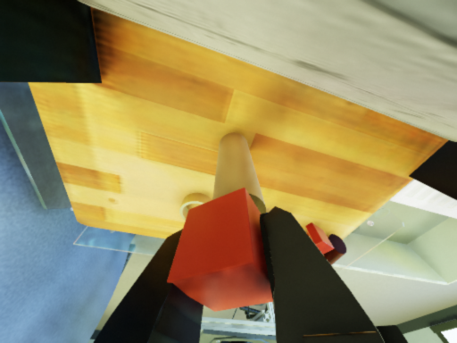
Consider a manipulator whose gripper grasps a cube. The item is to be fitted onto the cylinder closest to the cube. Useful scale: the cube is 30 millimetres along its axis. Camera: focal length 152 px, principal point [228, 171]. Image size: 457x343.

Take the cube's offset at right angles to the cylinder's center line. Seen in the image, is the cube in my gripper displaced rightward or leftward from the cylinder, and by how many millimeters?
Leftward, 4.4 mm
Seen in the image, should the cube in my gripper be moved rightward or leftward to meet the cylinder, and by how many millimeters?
Rightward, 4.4 mm
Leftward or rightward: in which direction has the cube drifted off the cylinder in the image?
Leftward
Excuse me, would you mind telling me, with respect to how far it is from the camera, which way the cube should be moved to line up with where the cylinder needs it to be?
Farther from the camera
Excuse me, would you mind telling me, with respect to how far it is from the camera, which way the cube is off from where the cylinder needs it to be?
Too near the camera
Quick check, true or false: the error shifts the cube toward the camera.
True
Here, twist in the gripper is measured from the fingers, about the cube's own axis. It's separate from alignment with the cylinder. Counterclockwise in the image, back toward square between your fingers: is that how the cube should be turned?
No
